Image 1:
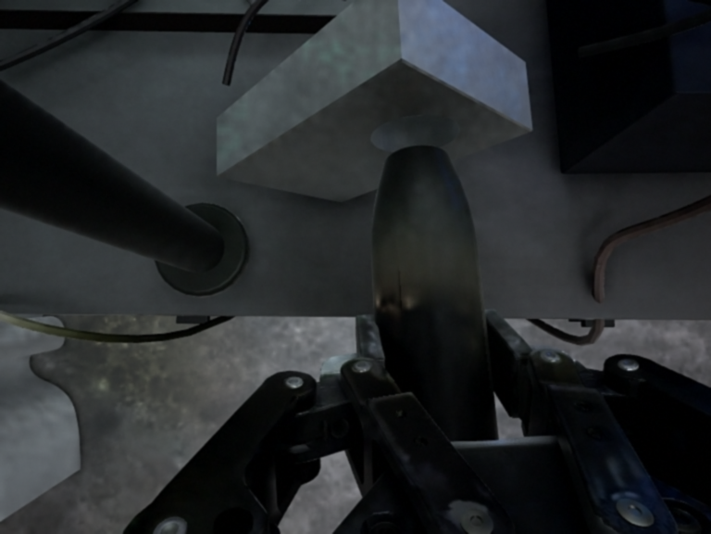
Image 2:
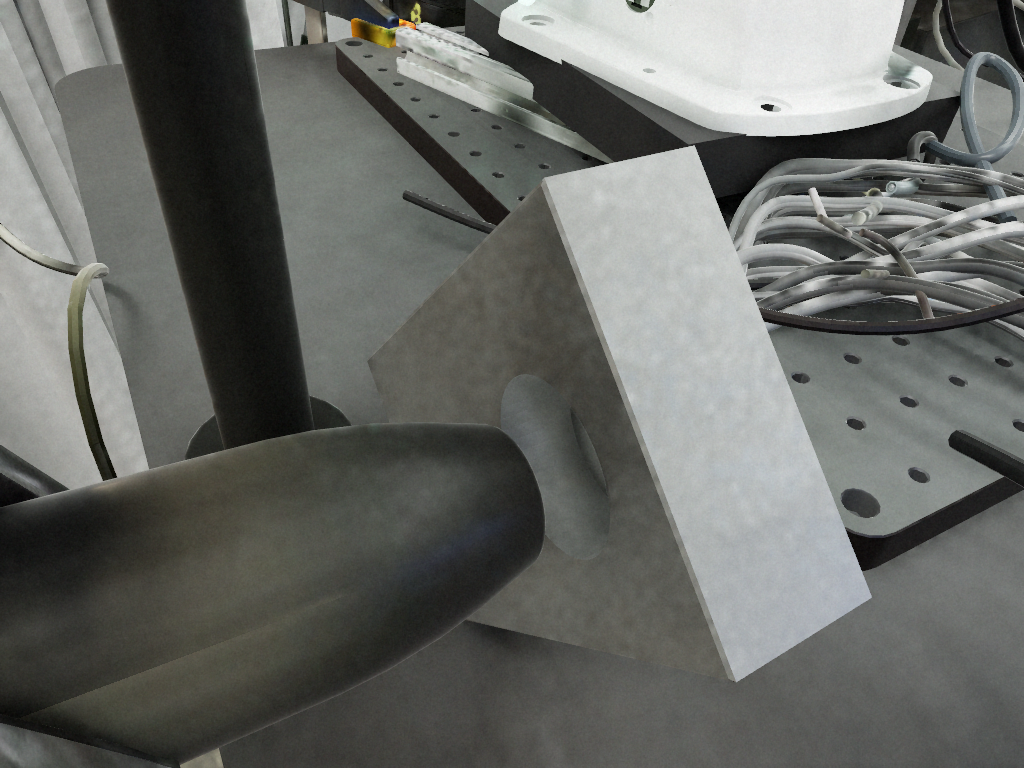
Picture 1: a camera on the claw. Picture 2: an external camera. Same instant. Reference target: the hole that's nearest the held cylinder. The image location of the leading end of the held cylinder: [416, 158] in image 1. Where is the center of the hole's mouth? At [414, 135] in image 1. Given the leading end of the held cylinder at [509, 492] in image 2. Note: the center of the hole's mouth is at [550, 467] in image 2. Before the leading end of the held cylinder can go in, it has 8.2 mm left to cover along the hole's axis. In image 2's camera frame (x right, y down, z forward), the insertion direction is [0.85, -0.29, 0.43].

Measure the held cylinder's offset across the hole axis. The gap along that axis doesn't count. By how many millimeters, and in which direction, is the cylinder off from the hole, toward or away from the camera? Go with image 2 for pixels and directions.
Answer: 1.5 mm away from the camera
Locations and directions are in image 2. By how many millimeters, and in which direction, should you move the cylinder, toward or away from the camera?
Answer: 1.5 mm toward the camera
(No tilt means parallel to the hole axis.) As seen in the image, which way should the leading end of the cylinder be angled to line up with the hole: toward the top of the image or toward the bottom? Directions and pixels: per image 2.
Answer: top
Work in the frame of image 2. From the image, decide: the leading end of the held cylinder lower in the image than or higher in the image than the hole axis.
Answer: lower
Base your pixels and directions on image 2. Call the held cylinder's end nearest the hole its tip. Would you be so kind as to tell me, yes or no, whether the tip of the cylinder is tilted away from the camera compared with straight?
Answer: Yes
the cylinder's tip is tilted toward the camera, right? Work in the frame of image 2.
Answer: no
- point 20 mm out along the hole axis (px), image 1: [418, 185]
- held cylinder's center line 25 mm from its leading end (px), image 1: [421, 219]
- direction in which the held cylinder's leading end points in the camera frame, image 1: [-0.04, -0.97, 0.22]
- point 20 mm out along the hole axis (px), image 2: [448, 508]
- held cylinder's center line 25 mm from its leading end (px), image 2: [374, 539]
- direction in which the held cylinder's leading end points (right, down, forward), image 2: [0.85, -0.22, 0.48]
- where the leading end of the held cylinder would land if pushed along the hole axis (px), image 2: [550, 476]
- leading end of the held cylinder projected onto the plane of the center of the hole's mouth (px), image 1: [414, 137]
